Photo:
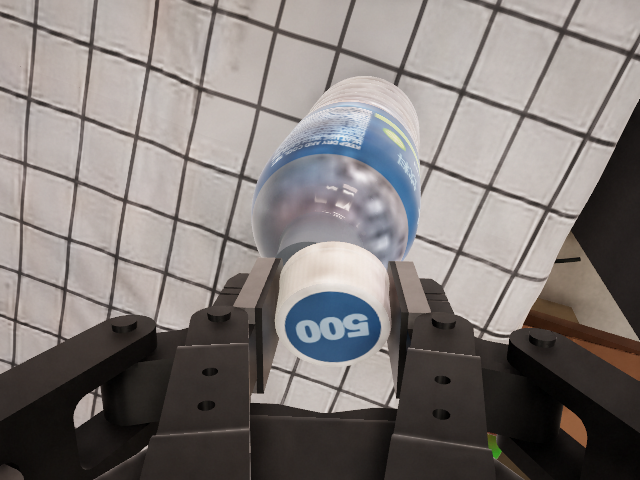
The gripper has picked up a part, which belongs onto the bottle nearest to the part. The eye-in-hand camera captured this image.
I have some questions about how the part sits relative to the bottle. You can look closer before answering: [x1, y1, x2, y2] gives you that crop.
[210, 150, 470, 410]
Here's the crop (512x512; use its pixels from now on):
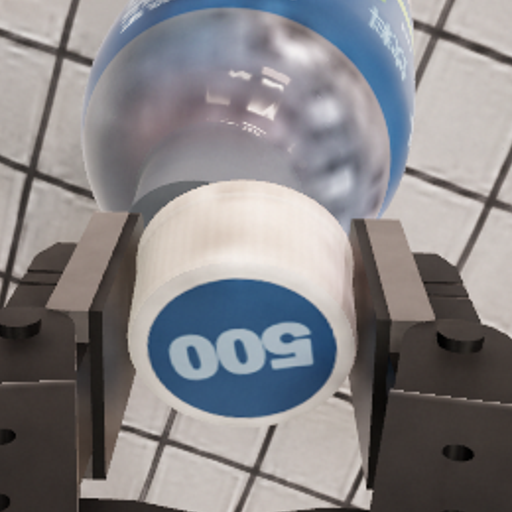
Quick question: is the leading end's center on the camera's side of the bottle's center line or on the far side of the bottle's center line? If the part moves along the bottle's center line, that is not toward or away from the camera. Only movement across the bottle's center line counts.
Camera's side
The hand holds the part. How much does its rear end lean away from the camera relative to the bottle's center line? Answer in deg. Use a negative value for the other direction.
8
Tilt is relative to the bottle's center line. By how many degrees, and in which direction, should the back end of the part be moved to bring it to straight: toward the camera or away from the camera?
8°, toward the camera
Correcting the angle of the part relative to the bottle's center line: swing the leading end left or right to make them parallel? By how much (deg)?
9° right
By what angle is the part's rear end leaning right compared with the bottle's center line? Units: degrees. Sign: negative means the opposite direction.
9
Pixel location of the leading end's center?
[244, 268]
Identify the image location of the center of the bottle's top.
[199, 256]
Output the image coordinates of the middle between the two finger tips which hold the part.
[244, 295]
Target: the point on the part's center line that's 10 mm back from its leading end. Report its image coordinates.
[243, 315]
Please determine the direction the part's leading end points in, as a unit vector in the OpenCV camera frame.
[0.04, -0.56, 0.82]
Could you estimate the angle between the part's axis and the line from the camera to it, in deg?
39
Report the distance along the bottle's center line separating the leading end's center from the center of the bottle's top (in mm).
6.1
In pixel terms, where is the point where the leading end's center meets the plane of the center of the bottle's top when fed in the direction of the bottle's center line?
[250, 248]
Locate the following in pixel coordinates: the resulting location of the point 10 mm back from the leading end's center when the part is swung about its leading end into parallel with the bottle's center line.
[234, 304]
